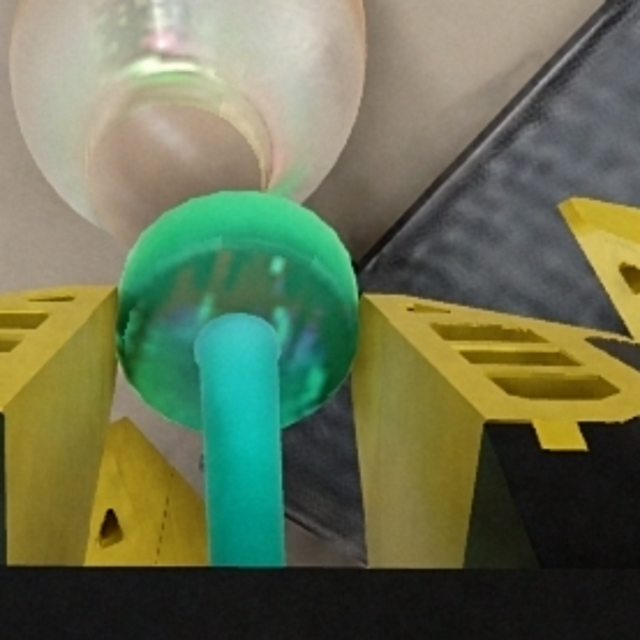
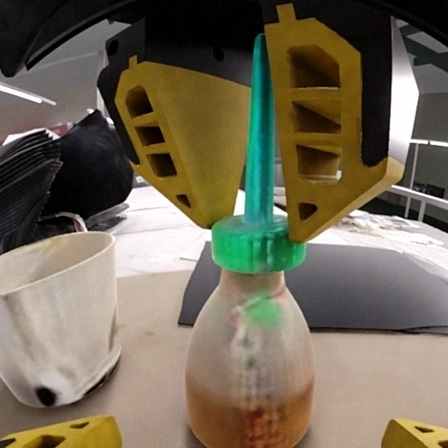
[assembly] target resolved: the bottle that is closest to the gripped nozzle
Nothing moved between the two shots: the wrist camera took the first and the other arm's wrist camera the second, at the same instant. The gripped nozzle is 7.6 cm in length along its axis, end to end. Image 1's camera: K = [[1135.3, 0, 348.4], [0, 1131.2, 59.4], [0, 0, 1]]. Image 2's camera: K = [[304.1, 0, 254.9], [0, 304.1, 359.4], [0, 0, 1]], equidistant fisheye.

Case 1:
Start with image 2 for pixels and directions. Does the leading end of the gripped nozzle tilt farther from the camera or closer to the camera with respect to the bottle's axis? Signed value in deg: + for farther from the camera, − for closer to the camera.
3
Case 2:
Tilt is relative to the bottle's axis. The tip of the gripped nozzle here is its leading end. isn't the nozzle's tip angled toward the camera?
no
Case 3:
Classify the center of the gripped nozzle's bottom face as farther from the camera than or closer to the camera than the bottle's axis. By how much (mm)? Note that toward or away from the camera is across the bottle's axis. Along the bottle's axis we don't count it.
closer, 15 mm
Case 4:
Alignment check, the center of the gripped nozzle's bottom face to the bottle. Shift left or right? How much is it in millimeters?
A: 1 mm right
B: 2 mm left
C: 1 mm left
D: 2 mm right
B
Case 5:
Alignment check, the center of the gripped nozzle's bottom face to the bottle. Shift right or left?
left
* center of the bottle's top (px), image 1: (175, 184)
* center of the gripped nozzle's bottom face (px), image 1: (239, 289)
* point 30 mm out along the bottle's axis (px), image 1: (164, 295)
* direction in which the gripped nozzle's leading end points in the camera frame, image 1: [-0.08, -0.39, 0.92]
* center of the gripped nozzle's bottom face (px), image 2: (258, 256)
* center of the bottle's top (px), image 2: (253, 265)
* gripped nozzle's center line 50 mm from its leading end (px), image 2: (256, 110)
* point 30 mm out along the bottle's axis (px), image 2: (255, 191)
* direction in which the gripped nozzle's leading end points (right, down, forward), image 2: [0.02, 0.76, 0.65]
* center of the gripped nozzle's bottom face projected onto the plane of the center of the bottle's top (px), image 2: (257, 278)
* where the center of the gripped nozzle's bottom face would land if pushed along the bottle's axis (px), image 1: (238, 259)
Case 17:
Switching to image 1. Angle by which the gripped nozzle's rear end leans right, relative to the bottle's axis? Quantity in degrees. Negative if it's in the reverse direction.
-1
